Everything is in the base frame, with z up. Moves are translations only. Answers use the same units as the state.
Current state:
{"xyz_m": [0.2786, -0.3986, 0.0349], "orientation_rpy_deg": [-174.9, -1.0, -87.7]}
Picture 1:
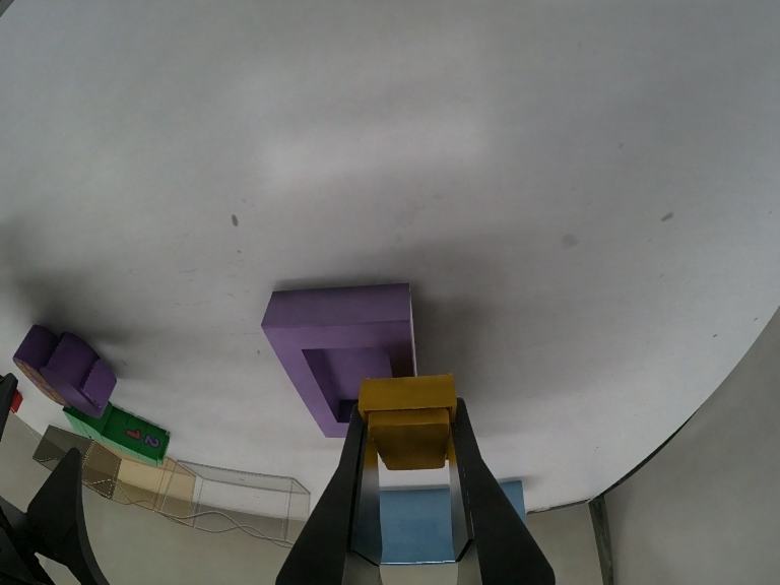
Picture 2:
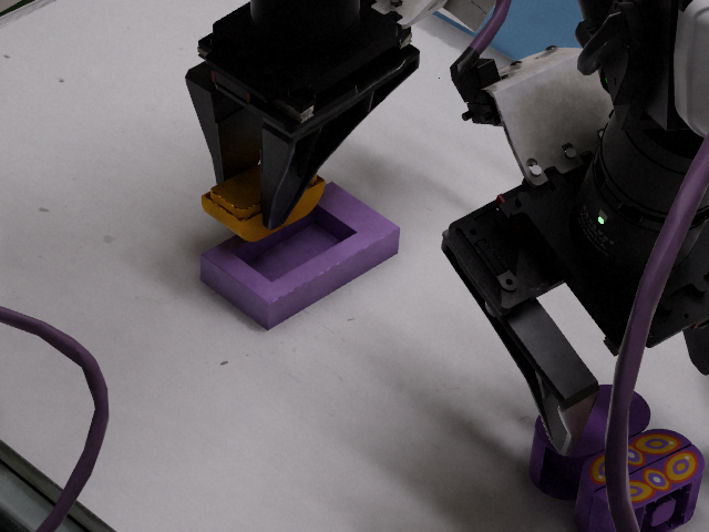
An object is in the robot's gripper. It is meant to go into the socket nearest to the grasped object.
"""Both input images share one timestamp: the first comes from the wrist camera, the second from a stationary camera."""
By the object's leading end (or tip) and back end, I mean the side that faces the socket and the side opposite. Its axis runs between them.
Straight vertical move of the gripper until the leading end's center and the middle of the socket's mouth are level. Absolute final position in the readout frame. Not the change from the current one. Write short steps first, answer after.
Now at [0.2786, -0.3986, 0.0349]
Move by [0.0000, 0.0000, -0.0054]
x: 0.2786 + 0.0000 = 0.2786
y: -0.3986 + 0.0000 = -0.3986
z: 0.0349 - 0.0054 = 0.0295
Answer: [0.2786, -0.3986, 0.0295]

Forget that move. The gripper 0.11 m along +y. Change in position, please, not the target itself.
[0.0000, 0.1100, 0.0000]
